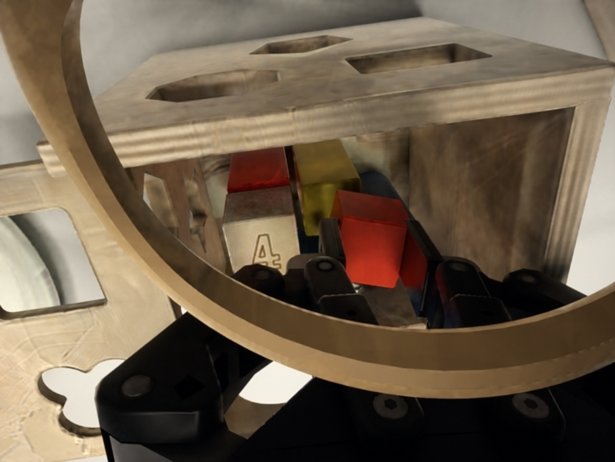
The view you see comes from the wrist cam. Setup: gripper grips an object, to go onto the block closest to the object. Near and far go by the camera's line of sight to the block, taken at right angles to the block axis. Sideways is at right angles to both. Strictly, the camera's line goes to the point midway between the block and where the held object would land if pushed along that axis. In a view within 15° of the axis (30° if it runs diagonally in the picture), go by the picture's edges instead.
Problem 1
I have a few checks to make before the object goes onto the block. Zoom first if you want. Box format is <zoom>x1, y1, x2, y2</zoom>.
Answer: <zoom>240, 120, 410, 290</zoom>
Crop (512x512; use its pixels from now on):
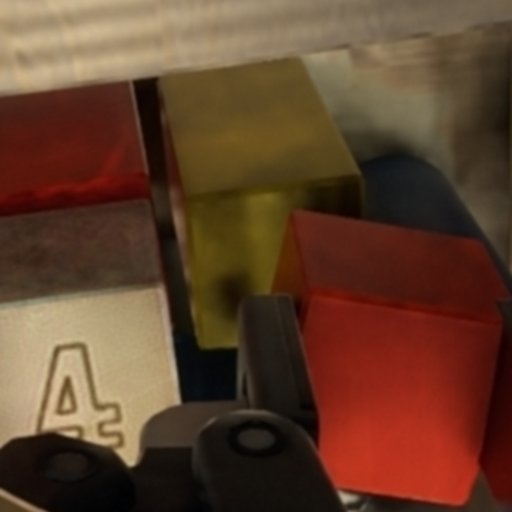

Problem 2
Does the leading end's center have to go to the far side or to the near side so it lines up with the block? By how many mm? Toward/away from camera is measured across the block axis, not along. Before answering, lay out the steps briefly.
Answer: Leading end at (363, 310), block at (280, 268)
Gap along the axis ≈ 14.5 mm
Pushed straight on, it lands at (344, 265)
Its miss has a component of 20.4 px to the far side
Scale that way ≈ 5.55 px/mm
Offset = 20.4 / 5.55 = 3.7 mm
So: Near side, 3.7 mm

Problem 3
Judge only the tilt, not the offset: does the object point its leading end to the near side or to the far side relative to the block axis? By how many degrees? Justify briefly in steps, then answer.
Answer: If it were straight, the object would be seen about 32° from end-on
It's seen about 28° from end-on
Its tail end leans 32 - 28 = 4° to the near side, so its leading end points to the far side
So: Far side, 4°

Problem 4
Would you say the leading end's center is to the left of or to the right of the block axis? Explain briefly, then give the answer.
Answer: Leading end at (363, 310), block at (280, 268)
Gap along the axis ≈ 14.5 mm
Pushed straight on, it lands at (344, 265)
Its miss has a component of 60.8 px right
Scale that way ≈ 6.41 px/mm
Offset = 60.8 / 6.41 = 9.5 mm
So: Right

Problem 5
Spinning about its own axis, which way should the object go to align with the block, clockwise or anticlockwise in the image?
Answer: It should go anticlockwise.

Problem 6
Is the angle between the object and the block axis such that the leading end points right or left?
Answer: Right

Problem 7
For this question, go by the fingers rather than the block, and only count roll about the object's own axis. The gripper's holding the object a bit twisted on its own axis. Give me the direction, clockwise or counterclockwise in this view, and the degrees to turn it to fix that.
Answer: Counterclockwise, 9°

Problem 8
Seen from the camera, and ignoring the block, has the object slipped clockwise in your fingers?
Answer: Yes

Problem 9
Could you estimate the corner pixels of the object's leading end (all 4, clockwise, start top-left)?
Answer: (289, 206), (484, 239), (431, 407), (249, 378)

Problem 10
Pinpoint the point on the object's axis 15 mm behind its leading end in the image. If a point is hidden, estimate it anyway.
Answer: (377, 359)

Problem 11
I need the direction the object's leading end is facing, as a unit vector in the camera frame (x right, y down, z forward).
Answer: [-0.02, -0.46, 0.89]

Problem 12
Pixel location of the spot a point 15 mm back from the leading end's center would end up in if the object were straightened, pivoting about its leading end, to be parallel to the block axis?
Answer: (386, 363)

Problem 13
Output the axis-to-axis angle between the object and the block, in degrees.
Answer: 6°
